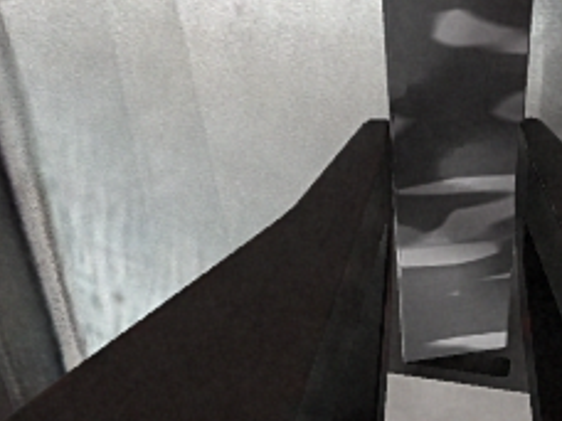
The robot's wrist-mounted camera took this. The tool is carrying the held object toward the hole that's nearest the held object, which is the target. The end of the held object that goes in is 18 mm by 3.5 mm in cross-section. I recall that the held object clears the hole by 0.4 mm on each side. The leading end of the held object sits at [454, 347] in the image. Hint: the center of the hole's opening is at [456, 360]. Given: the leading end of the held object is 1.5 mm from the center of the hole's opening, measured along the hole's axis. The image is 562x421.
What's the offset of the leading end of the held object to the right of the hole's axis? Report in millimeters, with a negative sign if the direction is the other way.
-0.4
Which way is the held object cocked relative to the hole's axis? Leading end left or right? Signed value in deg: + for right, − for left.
0
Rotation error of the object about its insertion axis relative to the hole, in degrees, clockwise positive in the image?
-20
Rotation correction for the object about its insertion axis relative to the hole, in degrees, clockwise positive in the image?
+20
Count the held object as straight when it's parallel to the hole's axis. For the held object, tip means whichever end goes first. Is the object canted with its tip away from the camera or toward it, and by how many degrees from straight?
Tip away from the camera, 9°
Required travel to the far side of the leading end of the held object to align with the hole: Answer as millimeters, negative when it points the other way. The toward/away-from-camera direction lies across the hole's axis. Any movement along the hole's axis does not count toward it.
-1.7
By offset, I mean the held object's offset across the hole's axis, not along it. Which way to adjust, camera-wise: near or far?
Near.
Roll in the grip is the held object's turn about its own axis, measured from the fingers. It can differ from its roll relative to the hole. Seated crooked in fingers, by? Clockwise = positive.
-7°
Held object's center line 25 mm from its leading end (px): [455, 267]
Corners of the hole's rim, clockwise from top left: [406, 343], [511, 358], [508, 378], [400, 362]
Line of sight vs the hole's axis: 38°
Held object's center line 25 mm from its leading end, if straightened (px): [457, 248]
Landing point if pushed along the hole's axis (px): [454, 352]
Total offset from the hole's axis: 1.7 mm
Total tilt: 9°
